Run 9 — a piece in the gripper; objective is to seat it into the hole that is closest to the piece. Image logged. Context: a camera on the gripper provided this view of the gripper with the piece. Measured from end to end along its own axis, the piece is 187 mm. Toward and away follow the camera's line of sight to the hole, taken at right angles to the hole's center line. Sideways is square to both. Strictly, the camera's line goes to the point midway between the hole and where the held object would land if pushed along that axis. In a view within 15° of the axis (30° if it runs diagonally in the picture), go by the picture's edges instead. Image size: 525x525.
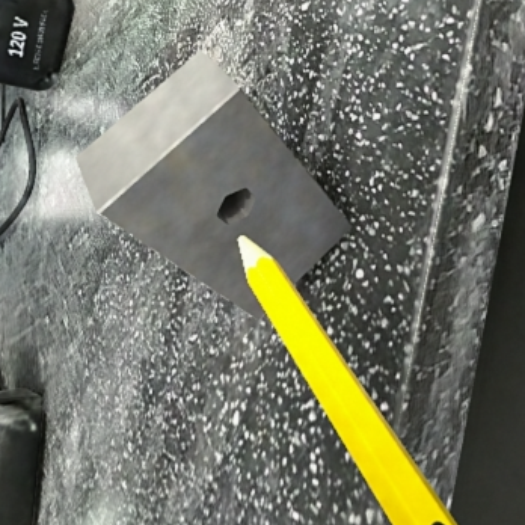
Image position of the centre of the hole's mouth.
(236, 206)
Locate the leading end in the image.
(240, 237)
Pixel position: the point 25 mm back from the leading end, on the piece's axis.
(296, 324)
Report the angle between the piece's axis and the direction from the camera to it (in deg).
50
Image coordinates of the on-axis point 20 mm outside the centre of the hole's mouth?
(277, 261)
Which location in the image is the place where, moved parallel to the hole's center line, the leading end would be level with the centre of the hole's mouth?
(221, 208)
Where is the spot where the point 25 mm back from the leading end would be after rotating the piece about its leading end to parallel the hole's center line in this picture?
(299, 323)
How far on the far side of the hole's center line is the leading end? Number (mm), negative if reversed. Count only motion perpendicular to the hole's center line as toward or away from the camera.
-2.7
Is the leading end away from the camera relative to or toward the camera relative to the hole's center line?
toward
